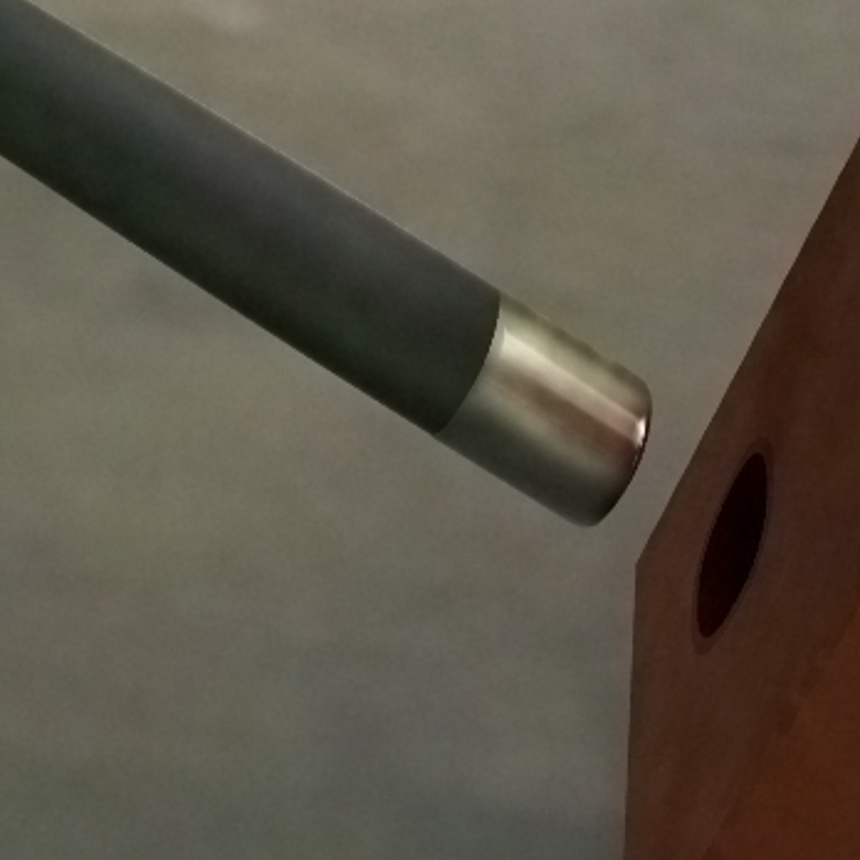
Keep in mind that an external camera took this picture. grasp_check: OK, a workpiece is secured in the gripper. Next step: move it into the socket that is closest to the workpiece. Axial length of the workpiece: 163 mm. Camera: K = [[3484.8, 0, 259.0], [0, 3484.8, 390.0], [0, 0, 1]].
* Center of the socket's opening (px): (731, 545)
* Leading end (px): (620, 457)
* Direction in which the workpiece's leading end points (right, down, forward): [0.86, 0.49, 0.14]
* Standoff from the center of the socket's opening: 10.1 mm
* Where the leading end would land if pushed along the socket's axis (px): (758, 512)
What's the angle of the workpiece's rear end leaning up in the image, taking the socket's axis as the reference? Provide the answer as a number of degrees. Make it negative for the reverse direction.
8
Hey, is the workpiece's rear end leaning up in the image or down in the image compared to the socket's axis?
Up
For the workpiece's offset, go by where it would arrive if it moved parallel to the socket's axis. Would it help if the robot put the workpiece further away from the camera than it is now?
Yes
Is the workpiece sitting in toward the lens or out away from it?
in
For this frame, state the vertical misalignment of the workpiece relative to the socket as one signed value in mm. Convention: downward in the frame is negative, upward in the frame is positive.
+2.8 mm
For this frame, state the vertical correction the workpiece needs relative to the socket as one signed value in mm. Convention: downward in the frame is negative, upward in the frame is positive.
-2.8 mm
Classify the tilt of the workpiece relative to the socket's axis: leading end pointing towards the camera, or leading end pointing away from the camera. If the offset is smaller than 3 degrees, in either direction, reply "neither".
Away
